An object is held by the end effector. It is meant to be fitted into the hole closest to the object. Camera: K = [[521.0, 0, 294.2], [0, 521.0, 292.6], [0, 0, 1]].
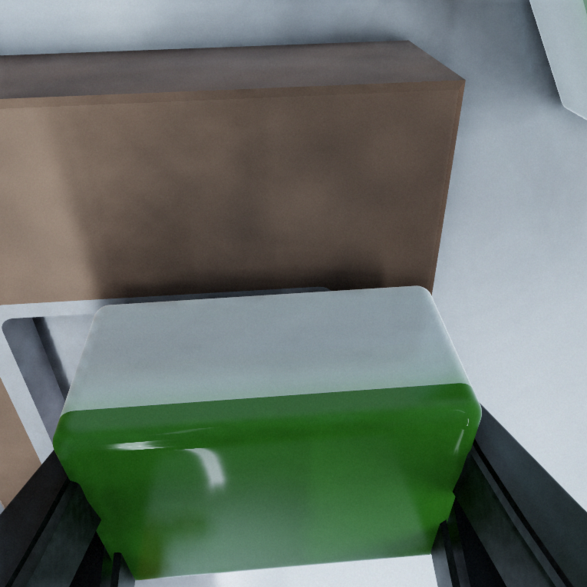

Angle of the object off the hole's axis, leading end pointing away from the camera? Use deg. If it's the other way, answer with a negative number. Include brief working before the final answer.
If it were straight, the object would be seen about 43° from end-on
It's seen about 47° from end-on
Its rear end leans 47 - 43 = 4° further from the camera, so its leading end points nearer to the camera
Answer: -4

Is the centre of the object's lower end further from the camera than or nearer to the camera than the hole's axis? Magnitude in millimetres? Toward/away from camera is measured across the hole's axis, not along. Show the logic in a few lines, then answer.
Leading end at (270, 371), hole at (174, 390)
Gap along the axis ≈ 5.0 mm
Pushed straight in, it lands at (269, 352)
Its miss has a component of 42.4 px nearer to the camera
Scale that way ≈ 3.89 px/mm
Offset = 42.4 / 3.89 = 10.9 mm
Answer: 10.9 mm nearer

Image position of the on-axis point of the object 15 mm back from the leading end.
(273, 443)

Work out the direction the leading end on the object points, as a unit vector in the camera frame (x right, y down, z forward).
[-0.08, -0.62, 0.78]

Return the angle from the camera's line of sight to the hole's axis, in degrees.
46
